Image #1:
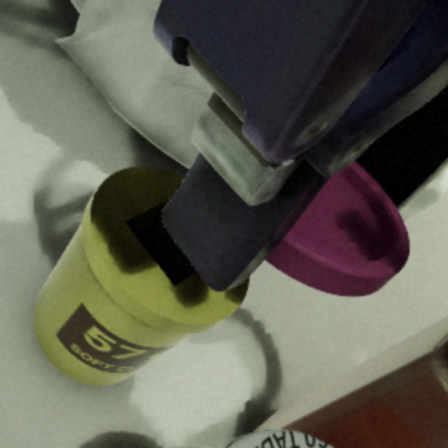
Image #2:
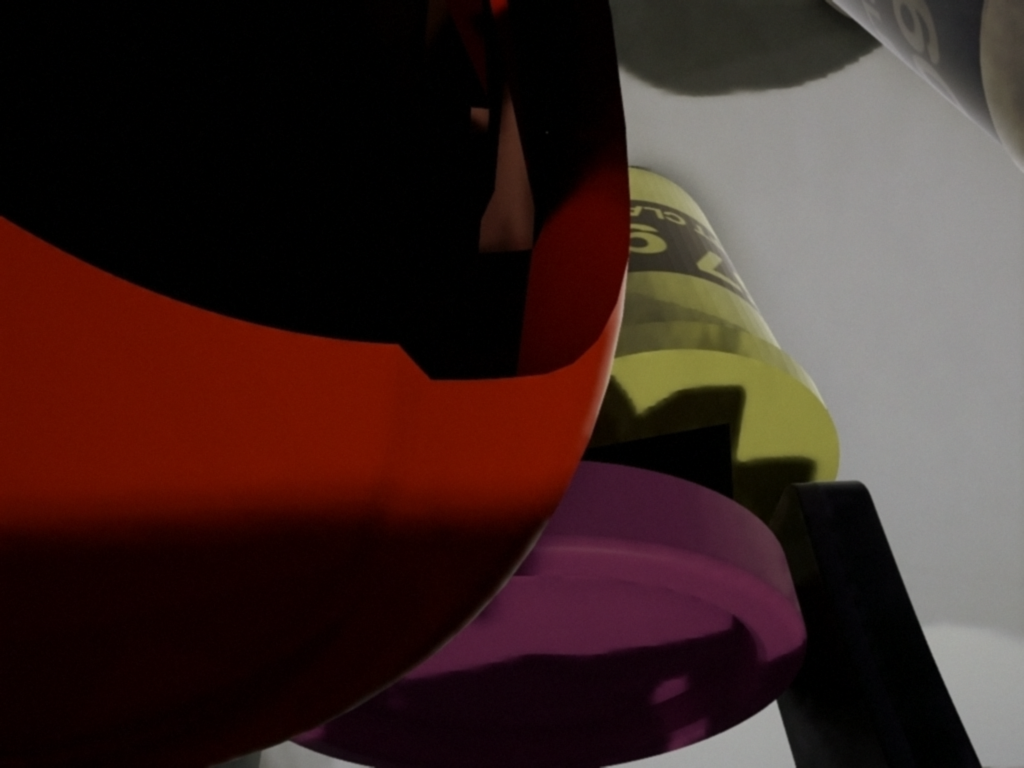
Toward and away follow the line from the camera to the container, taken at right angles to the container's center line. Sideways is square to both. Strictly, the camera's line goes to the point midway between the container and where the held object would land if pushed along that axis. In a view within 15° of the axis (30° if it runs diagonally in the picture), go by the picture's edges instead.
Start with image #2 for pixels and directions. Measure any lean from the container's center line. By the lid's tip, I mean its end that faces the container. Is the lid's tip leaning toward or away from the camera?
It's leaning toward the camera.
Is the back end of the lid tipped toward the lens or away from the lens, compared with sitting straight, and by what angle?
Away from the lens, 7.8°
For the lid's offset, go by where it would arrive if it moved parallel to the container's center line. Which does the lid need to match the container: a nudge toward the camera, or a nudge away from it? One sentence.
It needs a nudge away from the camera.
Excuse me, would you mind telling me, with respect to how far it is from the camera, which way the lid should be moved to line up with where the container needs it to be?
Farther from the camera
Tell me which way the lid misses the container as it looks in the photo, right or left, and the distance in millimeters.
Left, 16.4 millimeters
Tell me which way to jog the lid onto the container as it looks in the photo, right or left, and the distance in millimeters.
Right, 16.4 millimeters
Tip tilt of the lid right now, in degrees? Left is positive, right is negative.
-1.6°
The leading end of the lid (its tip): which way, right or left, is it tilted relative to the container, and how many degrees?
Right, 1.6°
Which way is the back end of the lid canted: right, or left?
It's canted left.
